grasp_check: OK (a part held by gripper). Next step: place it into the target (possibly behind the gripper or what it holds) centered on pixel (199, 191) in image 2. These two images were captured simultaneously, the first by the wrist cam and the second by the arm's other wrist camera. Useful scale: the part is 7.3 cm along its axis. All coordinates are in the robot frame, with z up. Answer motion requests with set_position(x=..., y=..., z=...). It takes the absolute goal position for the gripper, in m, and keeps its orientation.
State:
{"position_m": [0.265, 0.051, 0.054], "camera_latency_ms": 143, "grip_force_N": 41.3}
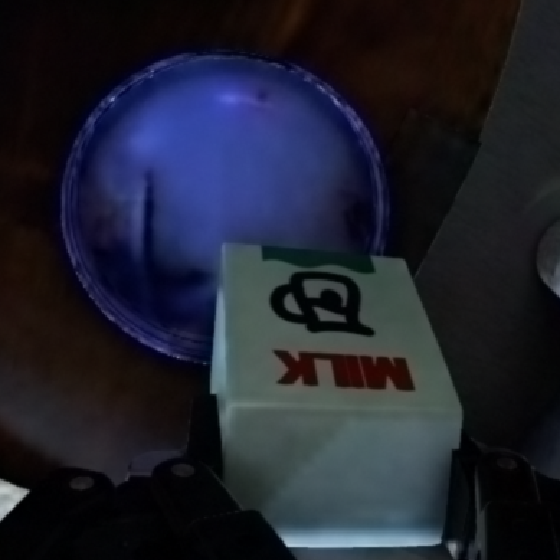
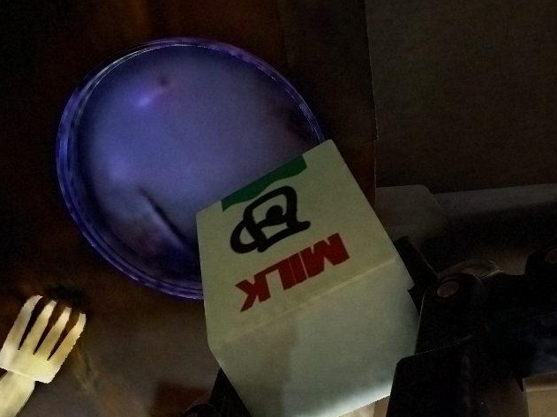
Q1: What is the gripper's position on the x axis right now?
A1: 0.265
